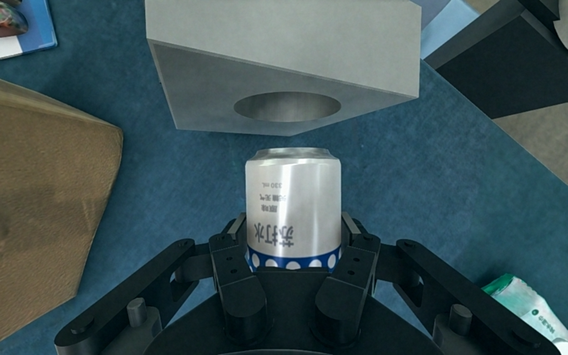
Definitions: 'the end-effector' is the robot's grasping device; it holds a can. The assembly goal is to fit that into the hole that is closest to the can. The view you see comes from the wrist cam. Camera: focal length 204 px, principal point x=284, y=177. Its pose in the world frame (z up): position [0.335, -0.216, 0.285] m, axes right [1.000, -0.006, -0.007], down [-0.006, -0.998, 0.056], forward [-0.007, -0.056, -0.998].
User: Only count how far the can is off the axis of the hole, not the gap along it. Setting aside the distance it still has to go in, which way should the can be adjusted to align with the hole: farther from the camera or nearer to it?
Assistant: Nearer

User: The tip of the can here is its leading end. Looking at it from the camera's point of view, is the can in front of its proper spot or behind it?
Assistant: behind

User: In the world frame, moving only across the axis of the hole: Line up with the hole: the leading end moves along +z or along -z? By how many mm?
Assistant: Unclear from this view: somewhere between 0 mm and 11 mm +z. A closer look or another angle would help.

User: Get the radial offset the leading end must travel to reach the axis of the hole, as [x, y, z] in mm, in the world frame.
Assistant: [-3.6, 0.0, 8.2]

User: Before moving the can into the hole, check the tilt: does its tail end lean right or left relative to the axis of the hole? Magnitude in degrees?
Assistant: 0°

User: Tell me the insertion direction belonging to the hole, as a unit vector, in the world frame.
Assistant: [0.00, 1.00, 0.00]

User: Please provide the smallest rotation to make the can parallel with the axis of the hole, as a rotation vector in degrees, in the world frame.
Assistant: [1, 0, 0]
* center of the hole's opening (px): x=287, y=110
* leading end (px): x=292, y=150
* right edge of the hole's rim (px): x=339, y=109
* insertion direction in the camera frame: [-0.01, -1.00, -0.06]
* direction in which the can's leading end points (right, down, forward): [-0.01, -1.00, -0.05]
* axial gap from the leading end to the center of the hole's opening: 25 mm
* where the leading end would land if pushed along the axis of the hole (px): x=292, y=113
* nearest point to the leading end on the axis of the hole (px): x=287, y=149
